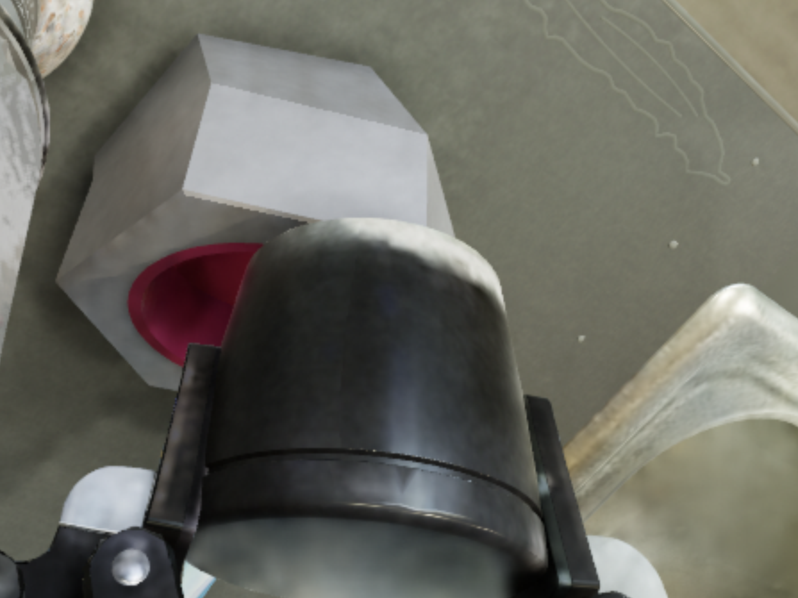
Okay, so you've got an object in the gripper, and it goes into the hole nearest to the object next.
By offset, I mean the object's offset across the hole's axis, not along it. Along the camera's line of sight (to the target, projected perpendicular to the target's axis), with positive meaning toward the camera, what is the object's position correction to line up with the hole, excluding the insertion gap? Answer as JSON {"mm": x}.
{"mm": -29.3}

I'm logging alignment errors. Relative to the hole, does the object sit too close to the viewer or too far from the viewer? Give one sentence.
It sits too close to the viewer.

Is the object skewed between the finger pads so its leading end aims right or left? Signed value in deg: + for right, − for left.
1

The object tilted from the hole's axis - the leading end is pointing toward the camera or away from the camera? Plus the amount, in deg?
3° toward

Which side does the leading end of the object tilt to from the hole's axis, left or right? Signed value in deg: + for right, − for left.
0

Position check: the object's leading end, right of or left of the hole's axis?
Right

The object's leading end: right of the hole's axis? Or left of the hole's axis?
Right

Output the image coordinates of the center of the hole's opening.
[266, 327]

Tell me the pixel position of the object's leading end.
[371, 289]

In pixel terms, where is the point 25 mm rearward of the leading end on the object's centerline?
[362, 409]

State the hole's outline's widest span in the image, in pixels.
252

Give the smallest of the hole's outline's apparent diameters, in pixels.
131

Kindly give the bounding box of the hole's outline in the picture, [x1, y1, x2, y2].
[141, 252, 391, 386]

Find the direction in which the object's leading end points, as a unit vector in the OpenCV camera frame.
[0.10, -0.77, 0.63]

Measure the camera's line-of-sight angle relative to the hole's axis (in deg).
60

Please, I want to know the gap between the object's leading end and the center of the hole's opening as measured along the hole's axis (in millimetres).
6.1

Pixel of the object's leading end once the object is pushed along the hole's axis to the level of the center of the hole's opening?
[372, 264]

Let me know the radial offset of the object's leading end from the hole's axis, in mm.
36.3
